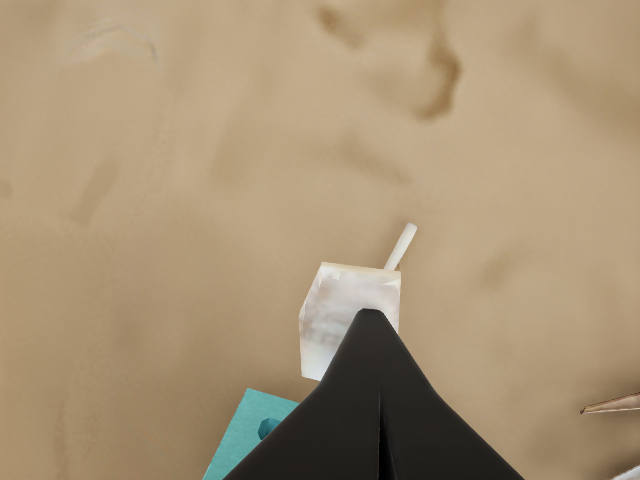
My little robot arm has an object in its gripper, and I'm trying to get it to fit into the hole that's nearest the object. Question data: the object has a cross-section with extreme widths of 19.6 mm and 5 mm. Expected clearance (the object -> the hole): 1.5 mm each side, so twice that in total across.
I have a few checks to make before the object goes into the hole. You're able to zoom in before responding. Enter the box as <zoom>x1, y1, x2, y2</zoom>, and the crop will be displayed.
<zoom>140, 140, 480, 480</zoom>
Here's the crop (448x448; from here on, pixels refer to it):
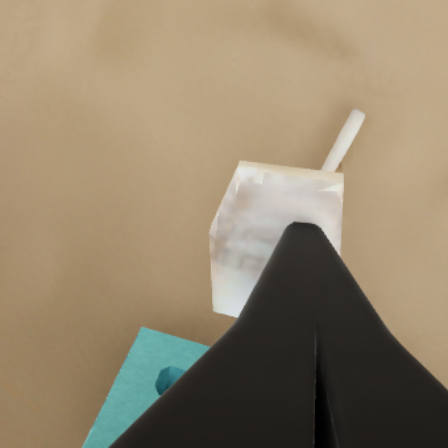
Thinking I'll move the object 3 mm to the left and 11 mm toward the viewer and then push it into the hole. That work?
No. That move goes the wrong way. Tilt the object's rear end 3° away from the viewer, pivoting on its leading end. Roll it 4° clockwise, as seen from its rear end. Move the object 3 mm to the left and 11 mm away from the viewer. Then guide it straight in.
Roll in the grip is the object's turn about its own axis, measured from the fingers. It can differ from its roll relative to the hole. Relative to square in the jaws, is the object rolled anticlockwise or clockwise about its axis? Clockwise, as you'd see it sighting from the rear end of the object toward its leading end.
Clockwise
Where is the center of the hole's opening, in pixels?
(216, 395)
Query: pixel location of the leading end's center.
(255, 316)
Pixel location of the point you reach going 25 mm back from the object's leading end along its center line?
(293, 178)
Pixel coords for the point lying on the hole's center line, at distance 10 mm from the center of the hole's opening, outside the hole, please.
(227, 352)
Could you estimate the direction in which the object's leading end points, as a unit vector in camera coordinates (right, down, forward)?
[-0.20, 0.88, 0.44]
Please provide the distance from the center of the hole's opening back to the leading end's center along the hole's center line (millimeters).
27 mm
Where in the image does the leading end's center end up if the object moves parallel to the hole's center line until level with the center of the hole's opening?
(221, 443)
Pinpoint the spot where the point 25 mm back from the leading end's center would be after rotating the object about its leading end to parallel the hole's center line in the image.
(293, 174)
